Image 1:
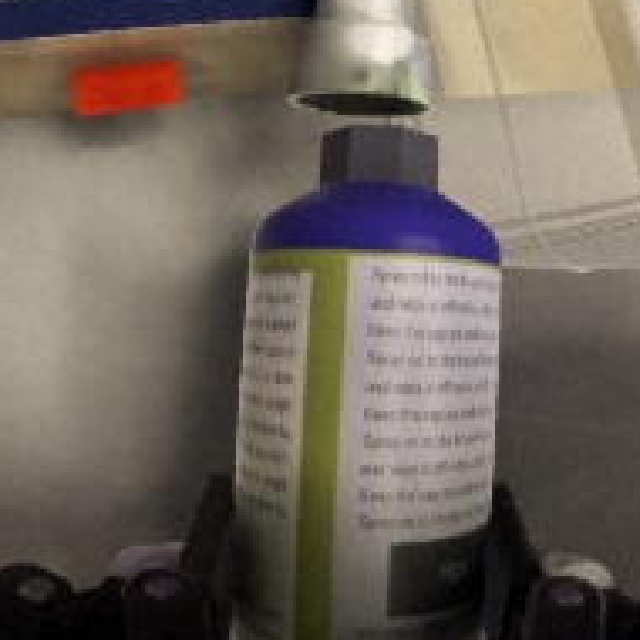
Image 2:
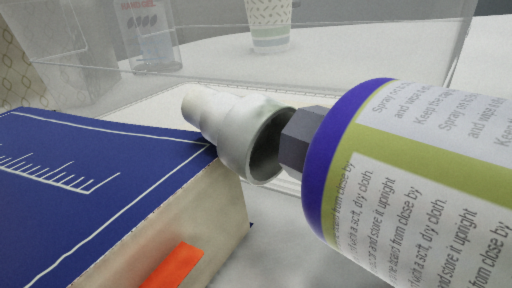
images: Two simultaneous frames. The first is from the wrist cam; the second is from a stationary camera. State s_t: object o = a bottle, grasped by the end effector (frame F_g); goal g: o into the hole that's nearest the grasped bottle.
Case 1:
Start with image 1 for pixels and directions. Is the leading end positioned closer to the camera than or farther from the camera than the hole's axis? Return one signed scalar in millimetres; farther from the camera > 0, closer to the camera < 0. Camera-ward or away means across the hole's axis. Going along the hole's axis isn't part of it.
-2.8
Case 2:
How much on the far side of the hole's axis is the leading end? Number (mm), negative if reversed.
-2.8
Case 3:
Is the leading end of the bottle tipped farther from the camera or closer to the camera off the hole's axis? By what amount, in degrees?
farther, 9.9°
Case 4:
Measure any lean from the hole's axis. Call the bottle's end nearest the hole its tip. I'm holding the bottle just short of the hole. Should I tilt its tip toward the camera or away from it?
Toward the camera.
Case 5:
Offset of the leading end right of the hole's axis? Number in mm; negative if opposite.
5.9
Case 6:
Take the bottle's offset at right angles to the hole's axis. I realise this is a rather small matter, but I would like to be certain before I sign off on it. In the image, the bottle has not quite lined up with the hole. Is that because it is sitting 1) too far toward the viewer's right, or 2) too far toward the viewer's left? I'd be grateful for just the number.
1
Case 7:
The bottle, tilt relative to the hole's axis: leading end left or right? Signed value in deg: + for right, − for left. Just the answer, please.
-0.4
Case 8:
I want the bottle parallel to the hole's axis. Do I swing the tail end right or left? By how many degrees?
left, 0.4°
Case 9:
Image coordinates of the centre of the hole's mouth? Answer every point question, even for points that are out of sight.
x=357, y=105
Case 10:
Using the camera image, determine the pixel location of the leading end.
x=382, y=142
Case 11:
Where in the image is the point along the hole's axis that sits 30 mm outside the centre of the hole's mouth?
x=347, y=243
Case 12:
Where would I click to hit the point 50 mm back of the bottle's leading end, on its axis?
x=369, y=382
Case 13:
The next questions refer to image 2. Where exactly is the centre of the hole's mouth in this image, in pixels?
x=275, y=147
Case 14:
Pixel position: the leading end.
x=303, y=140
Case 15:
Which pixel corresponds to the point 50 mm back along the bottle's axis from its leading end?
x=469, y=204
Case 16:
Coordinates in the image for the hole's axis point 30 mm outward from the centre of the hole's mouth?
x=351, y=189
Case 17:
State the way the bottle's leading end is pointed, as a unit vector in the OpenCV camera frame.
[-0.68, -0.31, 0.67]
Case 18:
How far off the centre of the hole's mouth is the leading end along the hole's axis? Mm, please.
8.2 mm
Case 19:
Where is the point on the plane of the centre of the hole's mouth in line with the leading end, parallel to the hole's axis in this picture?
x=284, y=131
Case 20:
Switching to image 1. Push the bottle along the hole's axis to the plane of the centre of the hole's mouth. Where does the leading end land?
x=384, y=104
